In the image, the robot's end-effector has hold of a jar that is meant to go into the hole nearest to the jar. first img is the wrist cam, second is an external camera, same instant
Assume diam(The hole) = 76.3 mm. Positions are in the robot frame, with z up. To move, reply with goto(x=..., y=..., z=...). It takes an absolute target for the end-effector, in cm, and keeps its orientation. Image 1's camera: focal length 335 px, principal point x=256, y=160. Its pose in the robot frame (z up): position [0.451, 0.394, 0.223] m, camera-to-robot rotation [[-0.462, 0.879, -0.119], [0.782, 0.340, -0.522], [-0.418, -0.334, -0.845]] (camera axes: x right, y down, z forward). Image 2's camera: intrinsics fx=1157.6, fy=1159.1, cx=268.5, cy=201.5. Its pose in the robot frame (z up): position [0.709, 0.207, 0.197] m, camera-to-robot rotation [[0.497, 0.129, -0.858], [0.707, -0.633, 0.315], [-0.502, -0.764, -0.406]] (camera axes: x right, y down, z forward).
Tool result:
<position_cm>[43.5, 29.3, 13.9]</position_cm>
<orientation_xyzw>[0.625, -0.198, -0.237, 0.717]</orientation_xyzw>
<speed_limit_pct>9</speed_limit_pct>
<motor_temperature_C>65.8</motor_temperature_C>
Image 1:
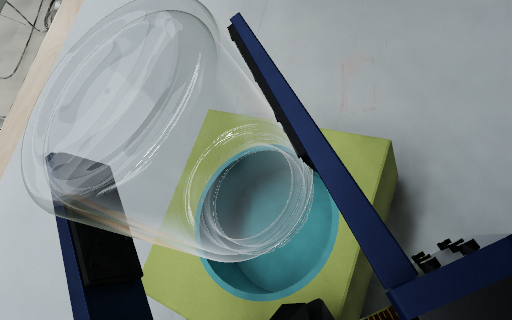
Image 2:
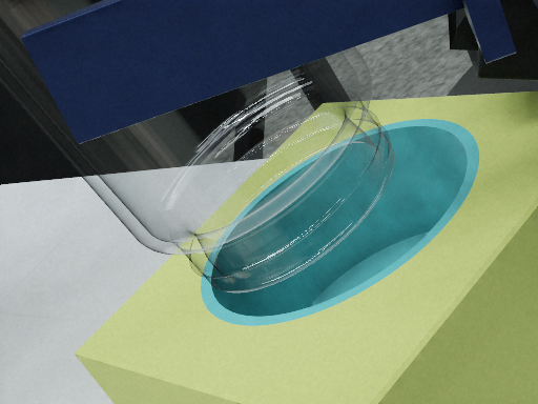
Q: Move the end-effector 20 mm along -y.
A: goto(x=43.5, y=27.3, z=13.9)
